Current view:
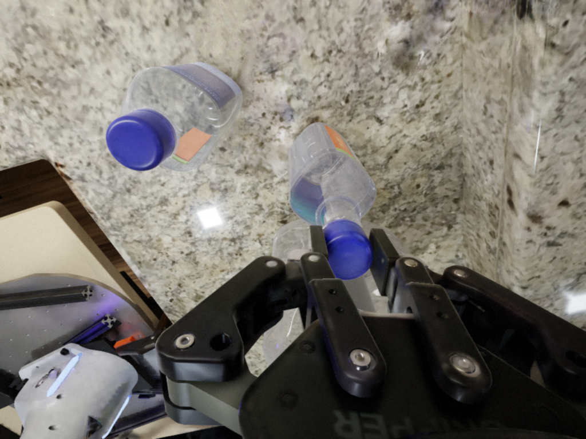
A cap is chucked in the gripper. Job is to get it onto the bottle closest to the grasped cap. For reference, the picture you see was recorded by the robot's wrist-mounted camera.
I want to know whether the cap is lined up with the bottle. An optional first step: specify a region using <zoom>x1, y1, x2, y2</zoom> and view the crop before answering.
<zoom>290, 190, 390, 290</zoom>
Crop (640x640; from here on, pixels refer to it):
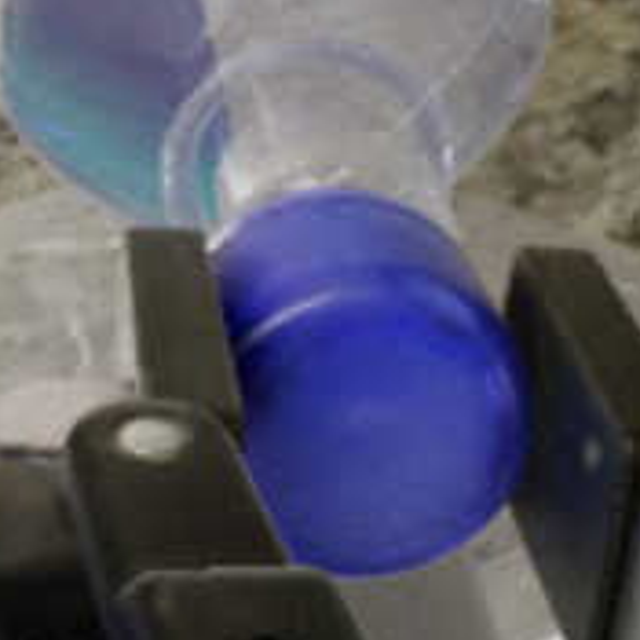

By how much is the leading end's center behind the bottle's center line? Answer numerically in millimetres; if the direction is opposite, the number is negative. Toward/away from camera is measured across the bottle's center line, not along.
+0.1

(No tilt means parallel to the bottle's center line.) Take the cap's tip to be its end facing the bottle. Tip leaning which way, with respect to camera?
Away from the camera.

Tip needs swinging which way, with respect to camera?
Toward the camera.
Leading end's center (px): (326, 335)
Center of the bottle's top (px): (337, 260)
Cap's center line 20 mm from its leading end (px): (360, 422)
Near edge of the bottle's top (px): (307, 158)
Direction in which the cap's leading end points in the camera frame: [0.01, -0.30, 0.95]
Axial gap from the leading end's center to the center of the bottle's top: 11.7 mm
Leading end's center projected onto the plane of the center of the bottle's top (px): (307, 270)
